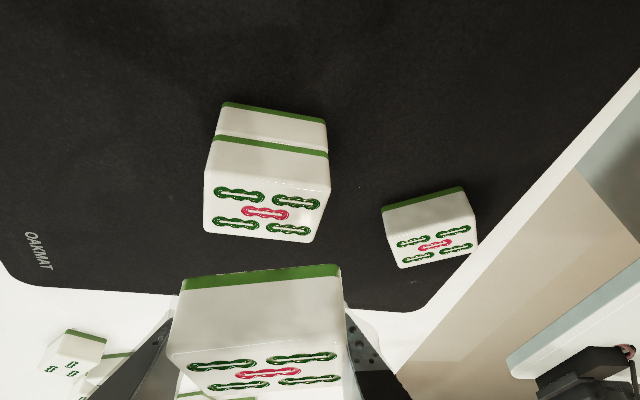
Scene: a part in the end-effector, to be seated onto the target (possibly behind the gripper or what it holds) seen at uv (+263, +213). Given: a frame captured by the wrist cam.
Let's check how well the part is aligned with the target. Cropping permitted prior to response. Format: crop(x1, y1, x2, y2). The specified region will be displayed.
crop(90, 70, 420, 400)
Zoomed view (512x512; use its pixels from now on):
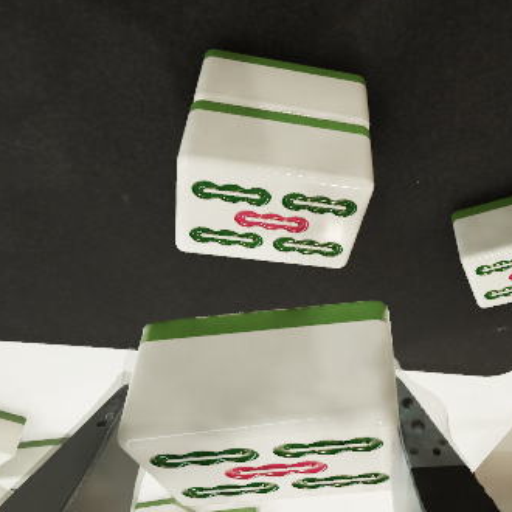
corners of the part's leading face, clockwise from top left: [139, 319], [386, 295], [397, 383], [197, 401]
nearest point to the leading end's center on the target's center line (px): [258, 355]
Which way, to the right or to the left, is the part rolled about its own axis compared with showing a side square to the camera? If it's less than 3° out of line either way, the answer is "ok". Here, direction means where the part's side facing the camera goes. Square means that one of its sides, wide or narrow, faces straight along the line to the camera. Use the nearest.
left
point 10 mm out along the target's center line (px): [266, 255]
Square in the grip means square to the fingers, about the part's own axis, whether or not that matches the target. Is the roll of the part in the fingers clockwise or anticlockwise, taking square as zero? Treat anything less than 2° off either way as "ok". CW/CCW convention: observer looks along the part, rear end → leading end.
anticlockwise
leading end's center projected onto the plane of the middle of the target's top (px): [288, 222]
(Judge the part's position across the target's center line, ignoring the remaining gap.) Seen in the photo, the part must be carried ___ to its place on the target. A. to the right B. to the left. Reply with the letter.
B
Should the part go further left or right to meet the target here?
left
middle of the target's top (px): [269, 222]
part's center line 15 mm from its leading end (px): [276, 430]
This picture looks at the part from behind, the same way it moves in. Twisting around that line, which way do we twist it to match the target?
Clockwise.
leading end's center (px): [281, 354]
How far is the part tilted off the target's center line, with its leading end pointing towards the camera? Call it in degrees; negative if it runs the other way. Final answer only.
-1
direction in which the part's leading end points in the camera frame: [-0.04, -0.72, 0.70]
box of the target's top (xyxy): [173, 157, 376, 273]
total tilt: 1°
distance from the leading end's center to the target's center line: 0.004 m
